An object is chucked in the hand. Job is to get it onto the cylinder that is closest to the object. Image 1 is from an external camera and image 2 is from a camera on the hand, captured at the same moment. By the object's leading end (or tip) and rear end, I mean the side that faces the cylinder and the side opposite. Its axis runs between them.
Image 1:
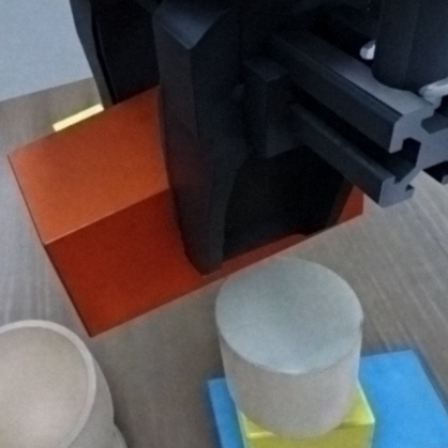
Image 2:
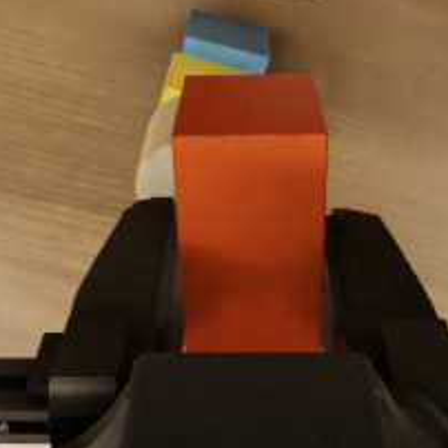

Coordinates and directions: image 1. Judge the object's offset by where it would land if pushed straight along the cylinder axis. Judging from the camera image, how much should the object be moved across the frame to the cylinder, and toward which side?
16.7 mm toward the right
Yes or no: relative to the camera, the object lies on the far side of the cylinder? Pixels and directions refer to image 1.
Yes
